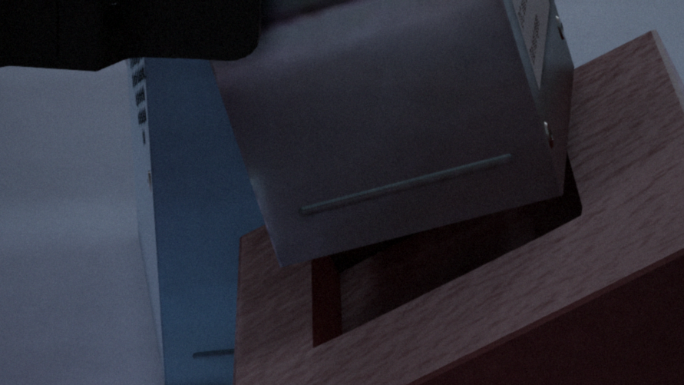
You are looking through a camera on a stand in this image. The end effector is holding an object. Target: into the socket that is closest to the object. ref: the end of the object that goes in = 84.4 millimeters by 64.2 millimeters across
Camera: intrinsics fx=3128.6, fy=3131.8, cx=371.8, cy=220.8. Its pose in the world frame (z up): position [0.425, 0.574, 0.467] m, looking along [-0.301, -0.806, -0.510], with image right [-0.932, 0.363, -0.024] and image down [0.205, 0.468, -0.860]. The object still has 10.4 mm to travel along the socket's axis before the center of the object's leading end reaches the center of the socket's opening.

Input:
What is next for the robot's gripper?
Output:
Tilt the object's tail end 10° left and 2° away from the camera, pivoting on its leading end. Twist it 7° counterclockwise, as seen from its tail end. Move the object 4.9 mm left and 4.7 mm toward the camera. Then guide it straight in.
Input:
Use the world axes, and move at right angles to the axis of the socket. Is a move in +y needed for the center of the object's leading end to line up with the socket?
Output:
Yes
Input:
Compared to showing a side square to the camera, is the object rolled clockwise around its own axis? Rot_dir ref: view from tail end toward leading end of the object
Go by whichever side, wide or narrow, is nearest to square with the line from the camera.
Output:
Yes
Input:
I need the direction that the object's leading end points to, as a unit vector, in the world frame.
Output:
[-0.19, 0.26, -0.95]
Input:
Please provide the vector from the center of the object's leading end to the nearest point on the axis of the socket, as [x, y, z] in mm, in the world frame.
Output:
[5.5, 3.9, -0.8]
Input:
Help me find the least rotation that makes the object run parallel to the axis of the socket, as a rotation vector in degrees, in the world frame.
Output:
[4, 9, 2]
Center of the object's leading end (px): (434, 163)
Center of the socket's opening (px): (438, 217)
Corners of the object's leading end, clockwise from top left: (320, 134), (574, 67), (563, 195), (280, 268)
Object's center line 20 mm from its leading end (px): (408, 82)
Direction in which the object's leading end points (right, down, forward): [0.30, 0.89, 0.33]
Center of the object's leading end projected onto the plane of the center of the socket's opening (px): (454, 201)
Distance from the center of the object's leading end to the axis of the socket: 6.8 mm
